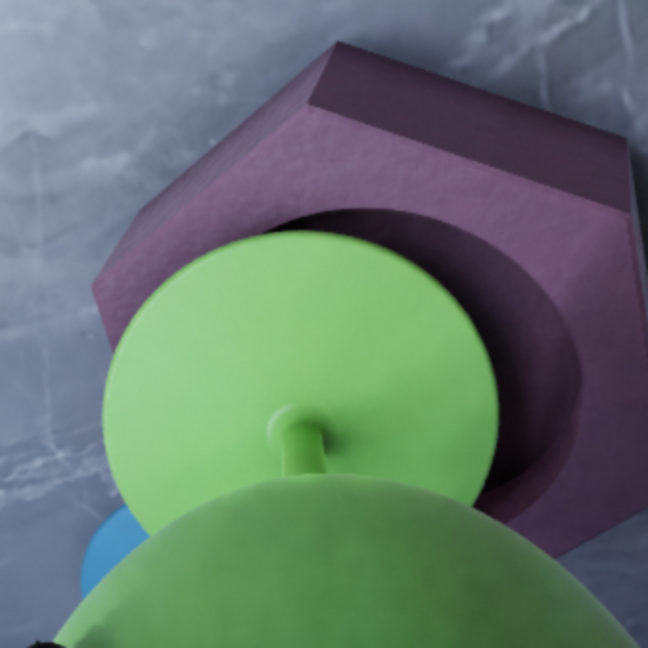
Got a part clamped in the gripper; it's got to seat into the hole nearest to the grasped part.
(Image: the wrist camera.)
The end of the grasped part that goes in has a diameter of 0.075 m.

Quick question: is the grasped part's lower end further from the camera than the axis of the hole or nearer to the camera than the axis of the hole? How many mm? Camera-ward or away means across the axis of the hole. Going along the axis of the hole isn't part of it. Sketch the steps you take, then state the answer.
Leading end at x=299, y=420, hole at x=376, y=389
Gap along the axis ≈ 12.4 mm
Pushed straight in, it lands at x=310, y=385
Its miss has a component of 14.5 px further from the camera
Scale that way ≈ 4.24 px/mm
Offset = 14.5 / 4.24 = 3.4 mm
=> 3.4 mm further
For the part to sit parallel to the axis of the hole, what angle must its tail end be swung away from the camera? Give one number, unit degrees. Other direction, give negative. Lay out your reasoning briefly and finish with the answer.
Leading end at x=299, y=420
50 mm back along its center line: x=311, y=544
If it were straight, that would be at x=243, y=592
The difference has a component of 56.9 px nearer to the camera
At about 4.84 px/mm, that's 56.9 / 4.84 = 11.8 mm
Its tail end leans asin(11.8 / 50) = 14° that way, so its leading end points further from the camera
=> 14
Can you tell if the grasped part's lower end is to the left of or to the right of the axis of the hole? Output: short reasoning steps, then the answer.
Leading end at x=299, y=420, hole at x=376, y=389
Gap along the axis ≈ 12.4 mm
Pushed straight in, it lands at x=310, y=385
Its miss has a component of 63.9 px to the left
Scale that way ≈ 5.12 px/mm
Offset = 63.9 / 5.12 = 12.5 mm
=> Left
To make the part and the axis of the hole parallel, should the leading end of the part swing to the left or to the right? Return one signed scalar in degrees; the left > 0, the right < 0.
-9
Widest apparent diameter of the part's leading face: 394 px
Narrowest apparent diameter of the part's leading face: 363 px
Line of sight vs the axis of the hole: 33°
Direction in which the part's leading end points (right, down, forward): [0.04, -0.28, 0.96]
